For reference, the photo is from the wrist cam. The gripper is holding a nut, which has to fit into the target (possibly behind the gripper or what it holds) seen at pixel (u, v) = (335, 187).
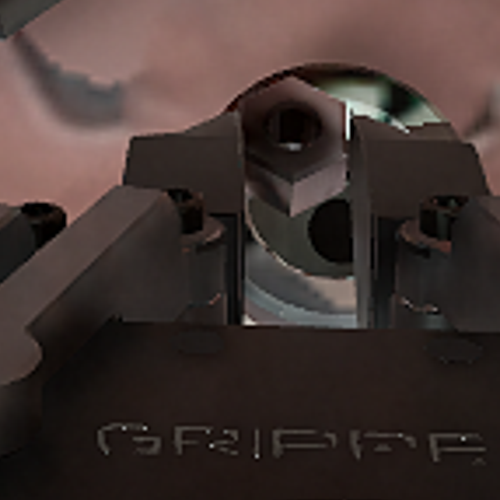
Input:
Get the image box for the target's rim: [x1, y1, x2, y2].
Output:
[241, 100, 431, 278]
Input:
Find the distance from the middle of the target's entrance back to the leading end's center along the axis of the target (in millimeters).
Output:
6.4 mm
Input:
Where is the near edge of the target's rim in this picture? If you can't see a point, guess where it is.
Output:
[325, 278]
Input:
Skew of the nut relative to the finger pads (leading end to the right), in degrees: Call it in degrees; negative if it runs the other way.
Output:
0.2
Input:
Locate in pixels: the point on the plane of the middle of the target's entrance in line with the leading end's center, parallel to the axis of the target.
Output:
[288, 183]
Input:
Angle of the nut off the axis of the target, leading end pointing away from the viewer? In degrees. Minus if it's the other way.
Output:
-7.7
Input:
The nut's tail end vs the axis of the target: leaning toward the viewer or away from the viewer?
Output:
Away
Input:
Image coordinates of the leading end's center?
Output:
[290, 165]
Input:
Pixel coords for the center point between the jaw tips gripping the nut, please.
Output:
[290, 122]
